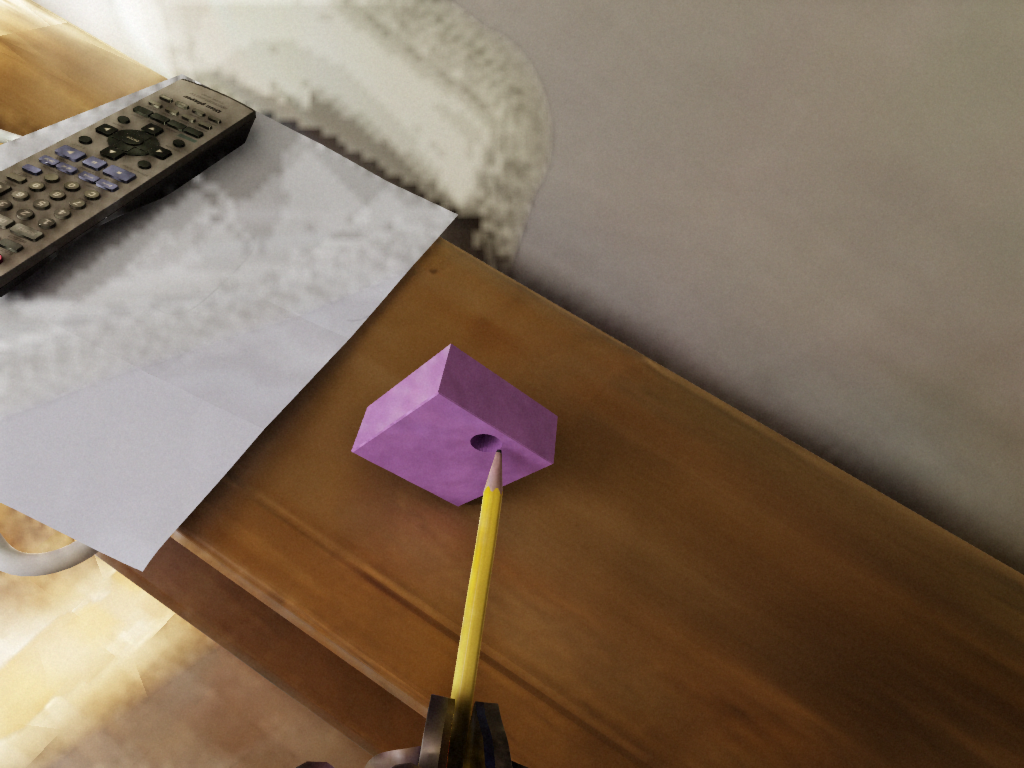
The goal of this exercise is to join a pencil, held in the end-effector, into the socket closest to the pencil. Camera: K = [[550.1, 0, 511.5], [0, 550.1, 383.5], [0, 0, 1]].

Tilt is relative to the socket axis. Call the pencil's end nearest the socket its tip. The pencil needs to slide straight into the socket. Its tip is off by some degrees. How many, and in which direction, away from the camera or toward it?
13 degrees, toward the camera.
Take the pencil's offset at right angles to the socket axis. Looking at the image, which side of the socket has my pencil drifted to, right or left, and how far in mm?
Right, 5.3 mm
